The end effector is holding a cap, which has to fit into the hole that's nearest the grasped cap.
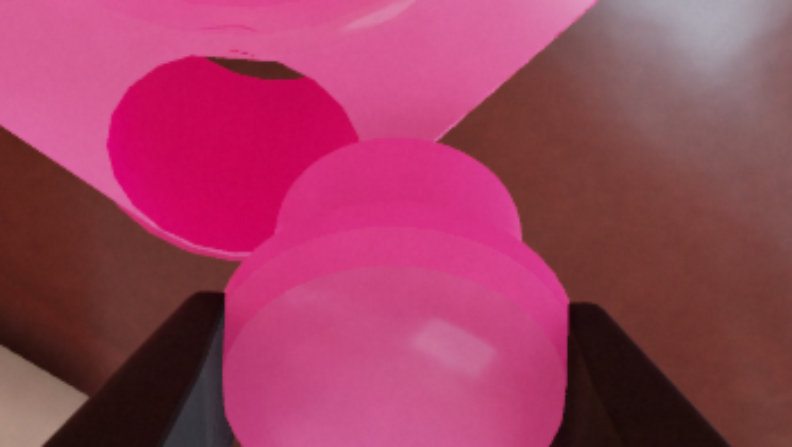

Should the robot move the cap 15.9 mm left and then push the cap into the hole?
Yes. It's already straight, so go ahead.
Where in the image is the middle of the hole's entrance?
(235, 156)
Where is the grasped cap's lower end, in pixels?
(398, 237)
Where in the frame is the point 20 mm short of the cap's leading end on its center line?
(393, 398)
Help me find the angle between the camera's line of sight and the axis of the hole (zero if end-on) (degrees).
37 degrees
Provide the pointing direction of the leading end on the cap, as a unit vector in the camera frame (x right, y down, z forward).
[0.02, -0.56, 0.83]
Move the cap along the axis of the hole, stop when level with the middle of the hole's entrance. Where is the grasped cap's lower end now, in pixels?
(401, 176)
